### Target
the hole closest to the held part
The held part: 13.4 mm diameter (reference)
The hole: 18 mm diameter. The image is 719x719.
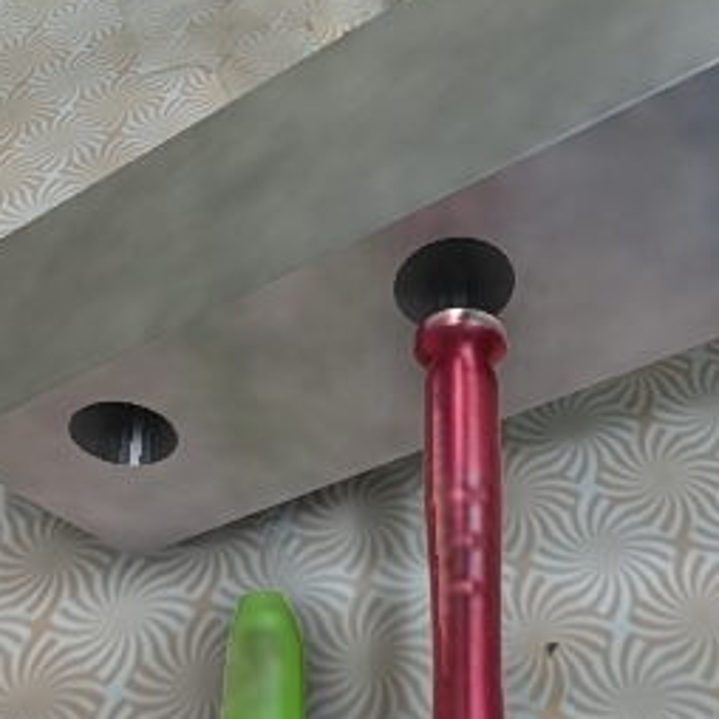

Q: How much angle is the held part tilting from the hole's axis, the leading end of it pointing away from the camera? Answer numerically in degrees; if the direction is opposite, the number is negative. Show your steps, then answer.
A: Leading end at (460, 333)
50 mm back along its center line: (466, 666)
If it were straight, that would be at (505, 649)
The difference has a component of 15.7 px further from the camera
At about 3.17 px/mm, that's 15.7 / 3.17 = 5.0 mm
Its tail end leans asin(5.0 / 50) = 6° that way, so its leading end points nearer to the camera
=> -6
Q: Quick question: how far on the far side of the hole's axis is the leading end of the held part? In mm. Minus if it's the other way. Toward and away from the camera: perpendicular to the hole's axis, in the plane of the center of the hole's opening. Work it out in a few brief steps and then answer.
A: Leading end at (460, 333), hole at (454, 287)
Gap along the axis ≈ 7.3 mm
Pushed straight in, it lands at (455, 298)
Its miss has a component of 10.4 px further from the camera
Scale that way ≈ 5.1 px/mm
Offset = 10.4 / 5.1 = 2.0 mm
=> +2.0
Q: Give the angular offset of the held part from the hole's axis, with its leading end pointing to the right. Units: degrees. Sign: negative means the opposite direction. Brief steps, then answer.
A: Leading end at (460, 333)
50 mm back along its center line: (466, 666)
If it were straight, that would be at (505, 649)
The difference has a component of 41.6 px to the left
At about 8.4 px/mm, that's 41.6 / 8.4 = 5.0 mm
Its tail end leans asin(5.0 / 50) = 6° that way, so its leading end points to the right
=> +6
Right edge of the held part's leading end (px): (506, 329)
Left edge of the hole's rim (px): (394, 297)
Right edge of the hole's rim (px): (515, 277)
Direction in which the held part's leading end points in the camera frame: [-0.01, -0.92, 0.40]
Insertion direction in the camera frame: [-0.09, -0.86, 0.49]
